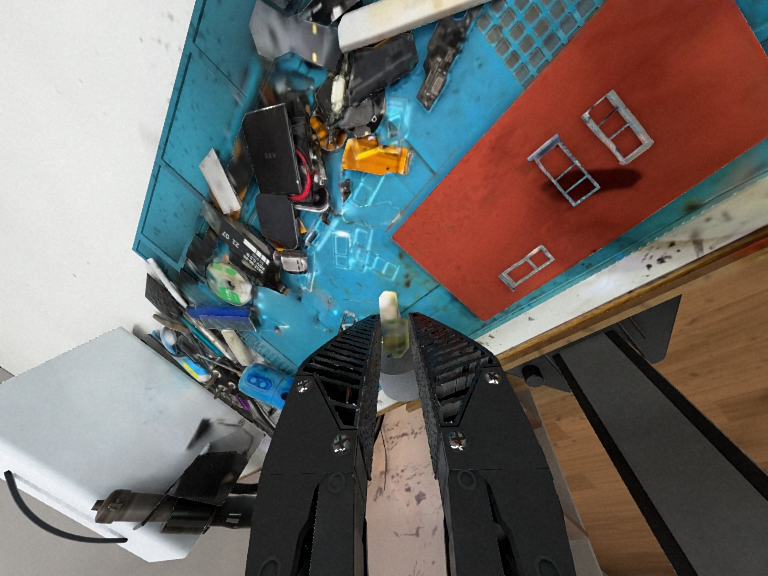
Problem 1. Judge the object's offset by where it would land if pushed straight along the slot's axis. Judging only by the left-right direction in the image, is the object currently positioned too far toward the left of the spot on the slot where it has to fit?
Yes
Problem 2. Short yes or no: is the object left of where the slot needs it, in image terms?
Yes
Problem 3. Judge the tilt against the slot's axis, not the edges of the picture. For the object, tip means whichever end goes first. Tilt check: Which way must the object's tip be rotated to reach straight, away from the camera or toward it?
The tip must be rotated 4° toward the camera.
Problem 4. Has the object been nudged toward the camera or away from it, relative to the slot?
Toward it
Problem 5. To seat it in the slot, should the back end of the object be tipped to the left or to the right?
left
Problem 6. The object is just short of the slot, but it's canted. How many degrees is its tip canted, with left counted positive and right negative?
+4°
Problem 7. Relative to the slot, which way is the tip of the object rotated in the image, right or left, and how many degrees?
Left, 4 degrees
